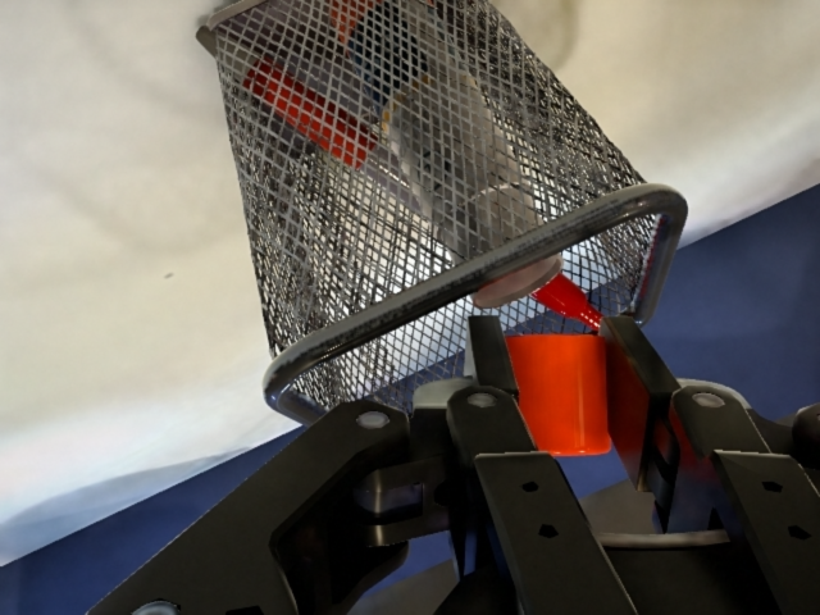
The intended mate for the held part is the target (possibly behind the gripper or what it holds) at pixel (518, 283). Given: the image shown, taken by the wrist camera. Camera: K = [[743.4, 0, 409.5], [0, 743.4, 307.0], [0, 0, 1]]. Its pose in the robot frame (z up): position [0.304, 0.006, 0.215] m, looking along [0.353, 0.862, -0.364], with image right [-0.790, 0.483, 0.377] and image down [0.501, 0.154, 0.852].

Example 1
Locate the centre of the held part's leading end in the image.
[546, 339]
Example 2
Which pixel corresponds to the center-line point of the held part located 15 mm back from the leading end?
[548, 405]
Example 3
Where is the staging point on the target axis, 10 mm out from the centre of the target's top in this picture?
[537, 319]
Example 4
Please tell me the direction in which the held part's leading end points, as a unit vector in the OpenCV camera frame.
[0.00, -0.99, 0.13]
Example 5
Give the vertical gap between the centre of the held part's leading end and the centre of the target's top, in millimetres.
15.2
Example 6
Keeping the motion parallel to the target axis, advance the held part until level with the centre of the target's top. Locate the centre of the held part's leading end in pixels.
[517, 283]
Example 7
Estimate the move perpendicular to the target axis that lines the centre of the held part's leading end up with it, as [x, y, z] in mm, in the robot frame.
[-0.1, 0.4, 0.0]
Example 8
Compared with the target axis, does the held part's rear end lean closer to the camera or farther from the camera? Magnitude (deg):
10° farther
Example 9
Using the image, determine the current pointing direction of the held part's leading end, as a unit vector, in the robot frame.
[-0.45, -0.05, -0.89]
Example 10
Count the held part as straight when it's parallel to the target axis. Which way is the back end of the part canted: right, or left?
It's canted left.
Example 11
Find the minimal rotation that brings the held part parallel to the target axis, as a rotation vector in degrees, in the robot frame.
[3, -27, 0]
